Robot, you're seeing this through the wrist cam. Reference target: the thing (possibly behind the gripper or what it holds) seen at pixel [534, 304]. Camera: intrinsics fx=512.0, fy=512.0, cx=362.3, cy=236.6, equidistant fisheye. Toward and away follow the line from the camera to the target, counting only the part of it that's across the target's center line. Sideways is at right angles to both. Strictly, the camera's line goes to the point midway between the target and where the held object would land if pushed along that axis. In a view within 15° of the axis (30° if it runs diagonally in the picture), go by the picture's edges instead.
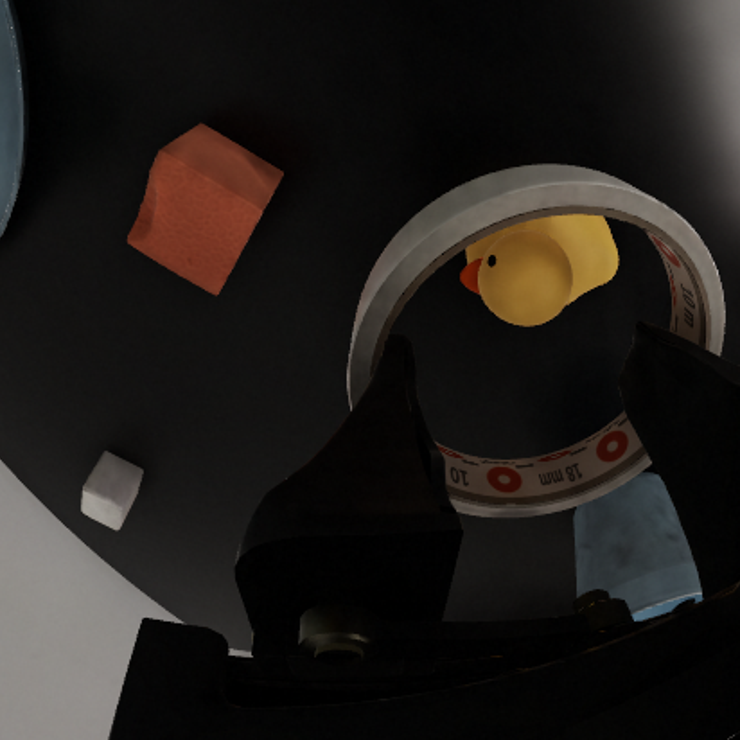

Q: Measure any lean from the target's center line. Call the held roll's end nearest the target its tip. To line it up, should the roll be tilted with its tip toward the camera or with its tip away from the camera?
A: Tilt it 6° with its tip toward the camera.
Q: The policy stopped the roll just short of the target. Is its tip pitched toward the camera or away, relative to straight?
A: Its tip is pitched away from the camera.
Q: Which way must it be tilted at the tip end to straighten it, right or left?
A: right
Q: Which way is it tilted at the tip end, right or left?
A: left
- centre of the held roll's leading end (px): (534, 344)
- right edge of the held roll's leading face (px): (690, 275)
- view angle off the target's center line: 36°
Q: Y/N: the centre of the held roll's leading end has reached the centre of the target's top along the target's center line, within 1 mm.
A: no
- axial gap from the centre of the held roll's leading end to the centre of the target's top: 16.9 mm
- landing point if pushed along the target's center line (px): (522, 306)
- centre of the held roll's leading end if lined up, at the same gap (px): (547, 342)
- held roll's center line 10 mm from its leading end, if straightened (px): (542, 370)
